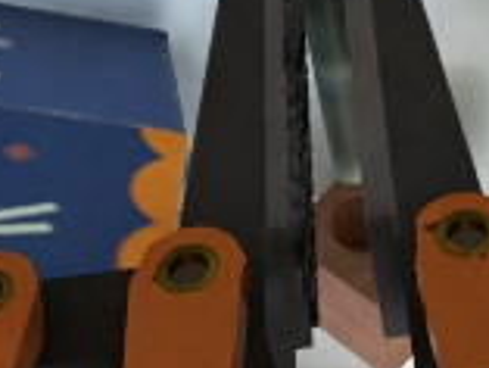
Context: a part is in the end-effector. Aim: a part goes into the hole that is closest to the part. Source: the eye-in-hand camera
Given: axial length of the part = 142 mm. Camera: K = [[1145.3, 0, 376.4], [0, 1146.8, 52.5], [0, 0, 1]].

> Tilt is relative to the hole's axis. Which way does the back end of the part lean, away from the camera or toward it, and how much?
Away from the camera, 4 degrees.
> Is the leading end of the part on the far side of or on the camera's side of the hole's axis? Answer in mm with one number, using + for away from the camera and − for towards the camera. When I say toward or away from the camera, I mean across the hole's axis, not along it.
-7.1
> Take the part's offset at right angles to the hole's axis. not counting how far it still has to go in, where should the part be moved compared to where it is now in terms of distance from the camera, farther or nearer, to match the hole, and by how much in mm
farther, 7.1 mm
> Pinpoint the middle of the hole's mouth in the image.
[361, 223]
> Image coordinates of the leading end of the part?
[355, 169]
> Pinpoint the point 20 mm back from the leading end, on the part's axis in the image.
[342, 94]
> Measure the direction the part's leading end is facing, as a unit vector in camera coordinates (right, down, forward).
[0.09, 0.69, 0.71]
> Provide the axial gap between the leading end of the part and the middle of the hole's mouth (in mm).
29.6
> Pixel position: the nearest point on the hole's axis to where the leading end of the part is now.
[349, 137]
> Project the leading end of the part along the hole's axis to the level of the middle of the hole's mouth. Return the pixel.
[366, 253]
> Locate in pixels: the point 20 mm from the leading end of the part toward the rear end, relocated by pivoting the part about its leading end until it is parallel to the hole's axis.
[346, 100]
